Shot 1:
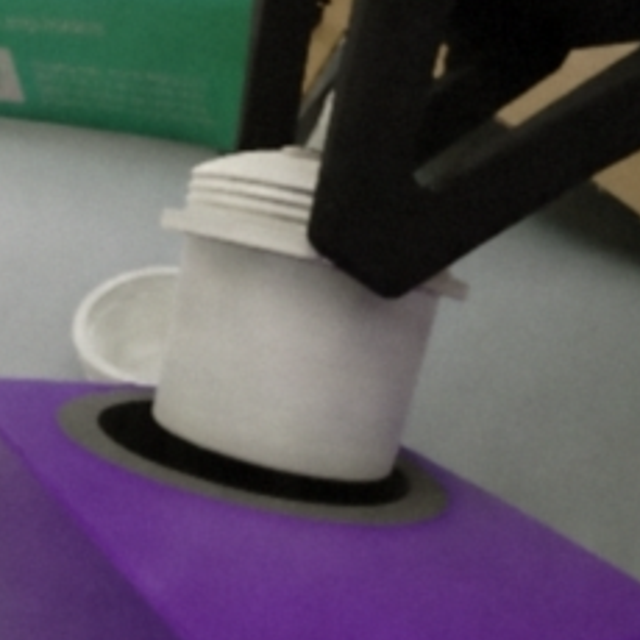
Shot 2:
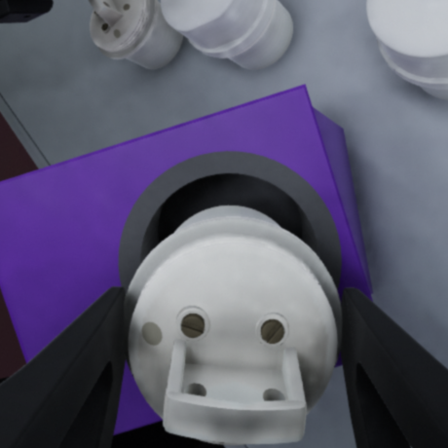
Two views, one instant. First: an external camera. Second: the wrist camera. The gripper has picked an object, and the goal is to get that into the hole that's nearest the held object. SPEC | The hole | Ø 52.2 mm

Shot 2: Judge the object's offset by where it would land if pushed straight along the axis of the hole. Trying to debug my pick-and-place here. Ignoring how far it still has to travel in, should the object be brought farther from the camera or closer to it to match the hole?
Closer

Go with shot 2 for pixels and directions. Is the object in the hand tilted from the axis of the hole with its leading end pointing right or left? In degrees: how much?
left, 1.3 deg

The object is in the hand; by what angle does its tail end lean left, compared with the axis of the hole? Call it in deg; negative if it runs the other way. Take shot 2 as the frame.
-1.3

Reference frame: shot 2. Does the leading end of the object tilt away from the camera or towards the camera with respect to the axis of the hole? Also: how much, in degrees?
towards, 1.4 deg

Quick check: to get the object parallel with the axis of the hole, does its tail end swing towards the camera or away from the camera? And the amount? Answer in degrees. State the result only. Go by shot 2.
towards, 1.4 deg
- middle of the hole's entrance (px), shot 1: (255, 445)
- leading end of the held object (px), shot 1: (272, 440)
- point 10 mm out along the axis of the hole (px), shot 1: (268, 386)
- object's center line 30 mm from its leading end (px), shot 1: (313, 261)
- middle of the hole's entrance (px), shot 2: (229, 262)
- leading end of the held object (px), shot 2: (229, 272)
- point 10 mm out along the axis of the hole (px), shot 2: (229, 274)
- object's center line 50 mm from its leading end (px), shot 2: (234, 375)
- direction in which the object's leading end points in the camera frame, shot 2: [-0.01, -0.07, 1.00]
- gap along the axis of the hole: 1 mm
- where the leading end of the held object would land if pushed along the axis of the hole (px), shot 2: (229, 271)
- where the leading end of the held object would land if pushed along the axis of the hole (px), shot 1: (270, 447)

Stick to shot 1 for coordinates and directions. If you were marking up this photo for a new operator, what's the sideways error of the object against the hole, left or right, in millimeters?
Right, 2 mm
